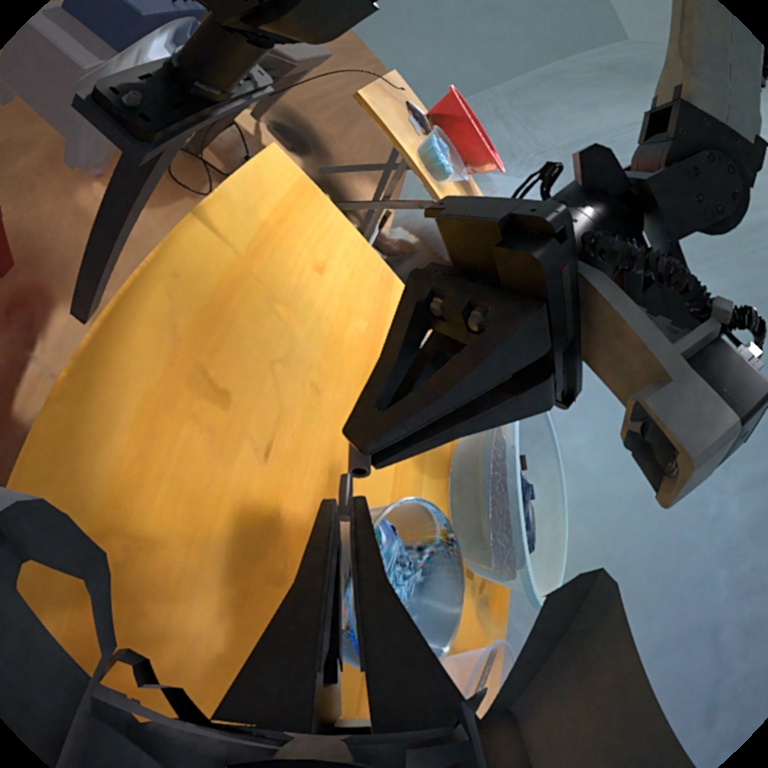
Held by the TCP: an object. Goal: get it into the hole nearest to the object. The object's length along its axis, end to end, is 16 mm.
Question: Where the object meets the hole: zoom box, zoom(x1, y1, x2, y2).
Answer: zoom(290, 440, 390, 540)
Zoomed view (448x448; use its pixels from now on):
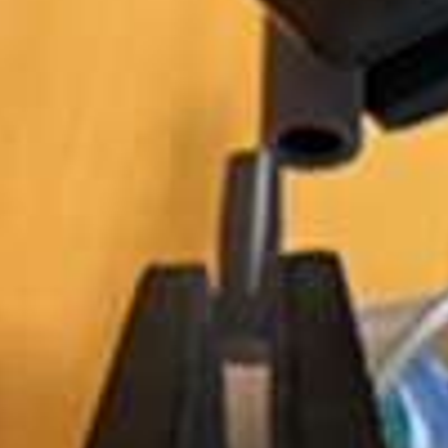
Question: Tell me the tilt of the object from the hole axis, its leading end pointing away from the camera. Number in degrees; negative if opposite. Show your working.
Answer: If it were straight, the object would be seen about 59° from end-on
It's seen about 63° from end-on
Its back end leans 63 - 59 = 4° further from the camera, so its leading end points nearer to the camera
Answer: -4
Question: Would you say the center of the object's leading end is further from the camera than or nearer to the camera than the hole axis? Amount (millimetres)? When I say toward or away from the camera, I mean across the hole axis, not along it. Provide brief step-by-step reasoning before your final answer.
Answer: Leading end at (253, 162), hole at (311, 146)
Gap along the axis ≈ 3.2 mm
Pushed straight in, it lands at (255, 128)
Its miss has a component of 15.2 px nearer to the camera
Scale that way ≈ 6.57 px/mm
Offset = 15.2 / 6.57 = 2.3 mm
Answer: Nearer, 2.3 mm
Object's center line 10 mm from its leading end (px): (247, 279)
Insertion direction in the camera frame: [-0.02, -0.69, 0.72]
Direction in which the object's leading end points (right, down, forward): [-0.01, -0.74, 0.67]
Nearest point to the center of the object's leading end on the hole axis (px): (310, 180)
